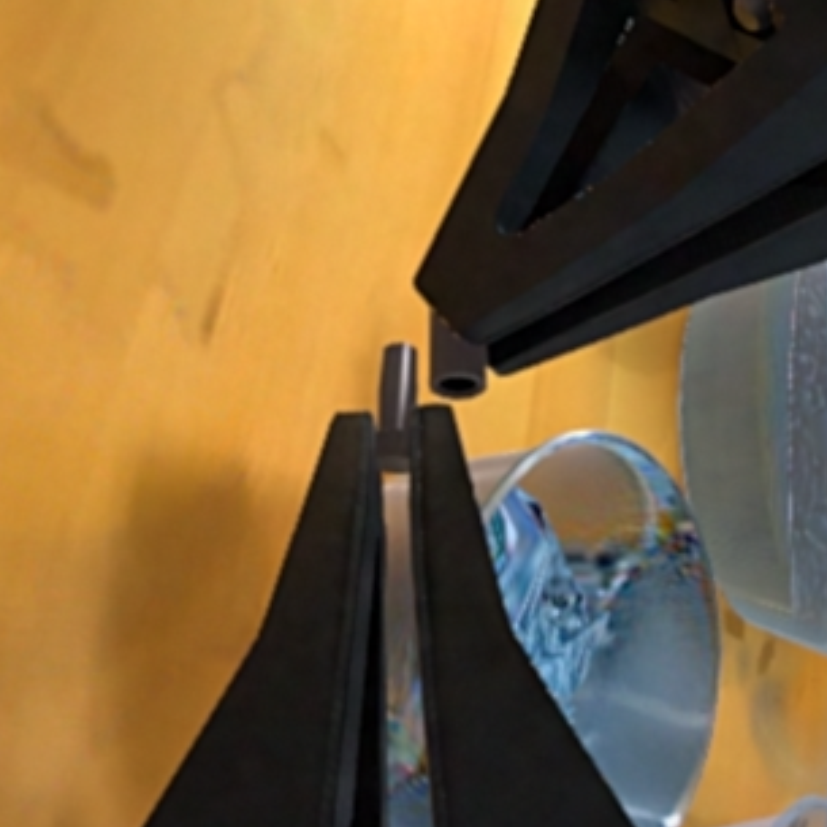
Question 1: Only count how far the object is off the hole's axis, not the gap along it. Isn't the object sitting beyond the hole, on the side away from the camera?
No

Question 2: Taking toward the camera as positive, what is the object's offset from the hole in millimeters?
15.0 mm

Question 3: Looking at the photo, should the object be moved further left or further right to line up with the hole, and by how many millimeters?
Further right, 8.0 mm

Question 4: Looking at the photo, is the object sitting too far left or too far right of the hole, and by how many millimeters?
Too far left, 8.0 mm

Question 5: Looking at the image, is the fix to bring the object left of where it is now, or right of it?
The fix is to bring it right.
